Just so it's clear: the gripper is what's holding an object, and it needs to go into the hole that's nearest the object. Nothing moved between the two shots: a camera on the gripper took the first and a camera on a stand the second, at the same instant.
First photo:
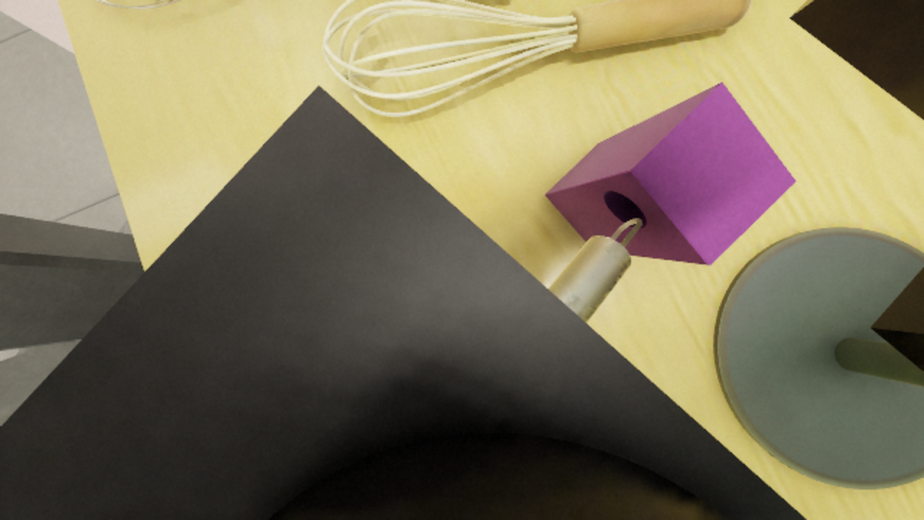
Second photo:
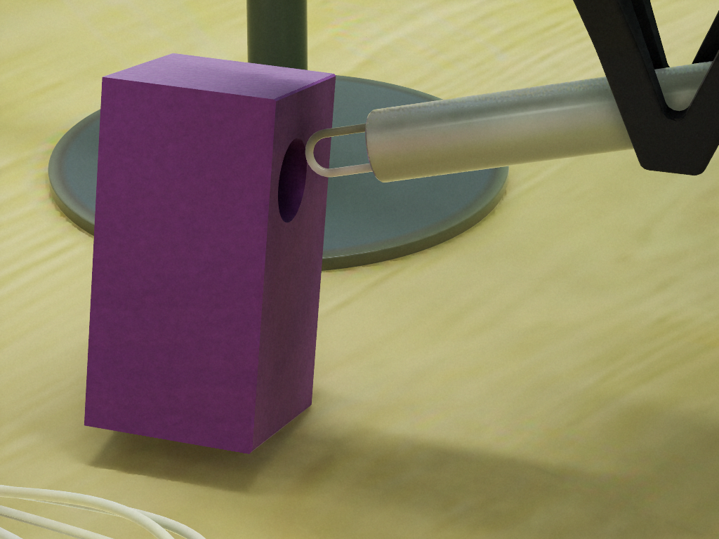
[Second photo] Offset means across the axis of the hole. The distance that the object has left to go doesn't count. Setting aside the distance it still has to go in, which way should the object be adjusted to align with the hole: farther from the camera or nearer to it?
Nearer
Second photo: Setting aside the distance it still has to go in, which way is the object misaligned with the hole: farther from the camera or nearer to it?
Farther
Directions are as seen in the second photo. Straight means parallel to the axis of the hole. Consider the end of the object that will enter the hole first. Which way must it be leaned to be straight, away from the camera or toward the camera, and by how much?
Toward the camera, 3°
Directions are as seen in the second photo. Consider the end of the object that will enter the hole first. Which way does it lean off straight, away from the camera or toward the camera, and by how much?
Away from the camera, 3°
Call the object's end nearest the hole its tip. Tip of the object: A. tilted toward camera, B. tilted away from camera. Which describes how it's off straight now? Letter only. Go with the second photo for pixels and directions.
B
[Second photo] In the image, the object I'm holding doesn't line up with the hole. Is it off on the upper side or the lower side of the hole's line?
upper
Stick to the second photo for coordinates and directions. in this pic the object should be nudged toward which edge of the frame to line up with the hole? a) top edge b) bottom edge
b
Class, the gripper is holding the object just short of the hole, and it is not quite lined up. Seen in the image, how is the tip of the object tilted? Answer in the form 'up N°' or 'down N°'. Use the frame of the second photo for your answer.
down 15°
